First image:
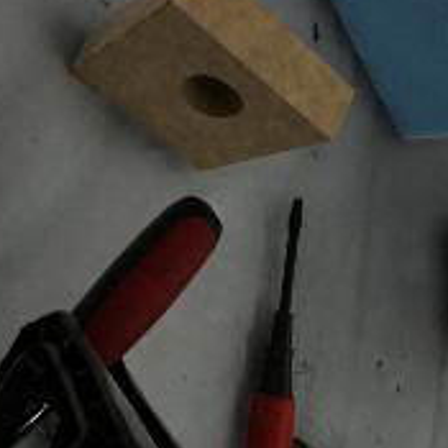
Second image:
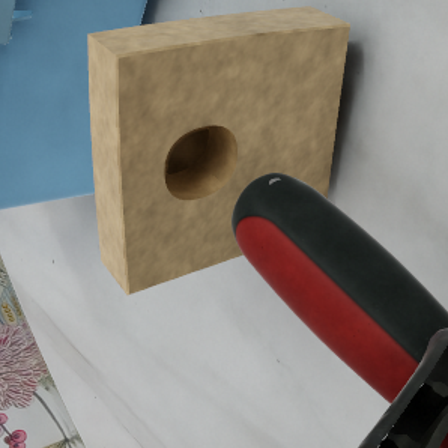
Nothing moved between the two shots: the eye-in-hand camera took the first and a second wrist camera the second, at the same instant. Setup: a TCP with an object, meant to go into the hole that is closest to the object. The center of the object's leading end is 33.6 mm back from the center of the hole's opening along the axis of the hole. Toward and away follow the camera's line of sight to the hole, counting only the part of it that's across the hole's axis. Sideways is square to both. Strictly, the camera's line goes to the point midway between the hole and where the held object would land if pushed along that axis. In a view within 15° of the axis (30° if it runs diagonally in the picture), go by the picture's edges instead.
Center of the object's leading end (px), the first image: x=207, y=208
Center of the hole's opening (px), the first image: x=210, y=97
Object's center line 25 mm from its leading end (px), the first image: x=148, y=272
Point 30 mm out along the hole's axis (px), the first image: x=169, y=181
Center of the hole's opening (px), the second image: x=201, y=163
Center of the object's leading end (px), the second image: x=252, y=194
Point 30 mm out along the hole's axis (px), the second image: x=270, y=221
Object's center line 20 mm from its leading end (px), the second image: x=318, y=262
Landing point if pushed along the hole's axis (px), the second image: x=174, y=130
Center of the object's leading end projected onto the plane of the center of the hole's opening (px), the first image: x=251, y=111
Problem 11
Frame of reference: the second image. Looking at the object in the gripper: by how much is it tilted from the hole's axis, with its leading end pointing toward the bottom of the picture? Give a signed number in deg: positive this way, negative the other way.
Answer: -5
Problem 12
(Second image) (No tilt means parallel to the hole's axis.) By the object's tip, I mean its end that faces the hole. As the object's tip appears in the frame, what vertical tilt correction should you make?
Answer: Tip tilted down
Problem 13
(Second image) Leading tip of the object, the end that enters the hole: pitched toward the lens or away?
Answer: Toward the lens
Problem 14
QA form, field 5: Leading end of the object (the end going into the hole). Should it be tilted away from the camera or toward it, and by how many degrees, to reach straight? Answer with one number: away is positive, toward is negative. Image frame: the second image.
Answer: 16°
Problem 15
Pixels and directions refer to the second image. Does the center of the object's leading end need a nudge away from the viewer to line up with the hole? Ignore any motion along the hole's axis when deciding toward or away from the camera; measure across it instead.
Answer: Yes
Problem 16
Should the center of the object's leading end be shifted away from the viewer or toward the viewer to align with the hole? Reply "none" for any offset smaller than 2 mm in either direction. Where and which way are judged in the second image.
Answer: Away
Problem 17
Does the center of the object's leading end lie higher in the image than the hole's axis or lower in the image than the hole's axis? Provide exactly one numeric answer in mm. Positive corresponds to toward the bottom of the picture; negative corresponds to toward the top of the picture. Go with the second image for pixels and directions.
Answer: -2
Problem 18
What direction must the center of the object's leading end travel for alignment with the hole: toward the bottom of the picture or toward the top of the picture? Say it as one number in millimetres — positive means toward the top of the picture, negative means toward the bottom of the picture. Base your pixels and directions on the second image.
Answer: -2
